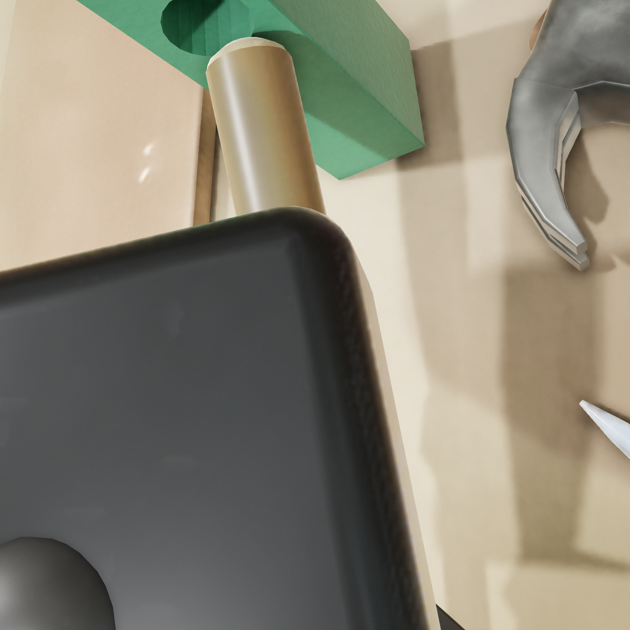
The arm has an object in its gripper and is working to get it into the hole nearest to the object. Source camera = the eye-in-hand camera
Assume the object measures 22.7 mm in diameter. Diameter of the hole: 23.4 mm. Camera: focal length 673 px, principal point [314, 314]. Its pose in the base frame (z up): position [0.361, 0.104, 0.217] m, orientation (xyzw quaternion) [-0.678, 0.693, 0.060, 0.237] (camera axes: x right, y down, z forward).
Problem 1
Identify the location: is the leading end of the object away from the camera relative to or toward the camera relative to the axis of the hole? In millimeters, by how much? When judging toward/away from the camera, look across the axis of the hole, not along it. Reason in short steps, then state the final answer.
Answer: Leading end at [244, 47], hole at [208, 25]
Gap along the axis ≈ 3.0 mm
Pushed straight in, it lands at [244, 38]
Its miss has a component of 13.7 px away from the camera
Scale that way ≈ 2.72 px/mm
Offset = 13.7 / 2.72 = 5.0 mm
Final answer: 5.0 mm away
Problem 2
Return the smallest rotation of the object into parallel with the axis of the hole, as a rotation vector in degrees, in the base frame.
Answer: [-2, 15, -1]
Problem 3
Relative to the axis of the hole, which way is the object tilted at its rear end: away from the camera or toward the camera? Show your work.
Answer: If it were straight, the object would be seen about 51° from end-on
It's seen about 64° from end-on
Its rear end leans 64 - 51 = 13° away from the camera, so its leading end points toward the camera
Final answer: away
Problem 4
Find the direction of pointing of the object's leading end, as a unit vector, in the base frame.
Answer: [0.95, 0.15, 0.26]
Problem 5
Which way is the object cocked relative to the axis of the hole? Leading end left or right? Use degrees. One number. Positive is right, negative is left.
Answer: -9
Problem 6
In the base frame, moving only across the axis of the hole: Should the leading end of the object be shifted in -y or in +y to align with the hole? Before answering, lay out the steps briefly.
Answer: Move right ≈ -9.1 mm, along [0.11, -0.87, -0.49]
Move away from the camera ≈ -5.0 mm, along [-0.06, 0.48, -0.87]
y: -9.1 × -0.87 + -5.0 × 0.48 = 5.5 mm
Final answer: +y
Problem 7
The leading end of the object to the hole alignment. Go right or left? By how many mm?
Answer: 9.1 mm left
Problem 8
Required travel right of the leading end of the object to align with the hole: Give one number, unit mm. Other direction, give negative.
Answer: -9.1
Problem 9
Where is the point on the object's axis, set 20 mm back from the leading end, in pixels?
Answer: [260, 120]
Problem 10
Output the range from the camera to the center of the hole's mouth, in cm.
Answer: 18.9 cm
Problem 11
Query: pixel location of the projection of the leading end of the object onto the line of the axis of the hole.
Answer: [208, 34]
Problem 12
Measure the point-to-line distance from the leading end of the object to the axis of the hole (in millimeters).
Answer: 10.4
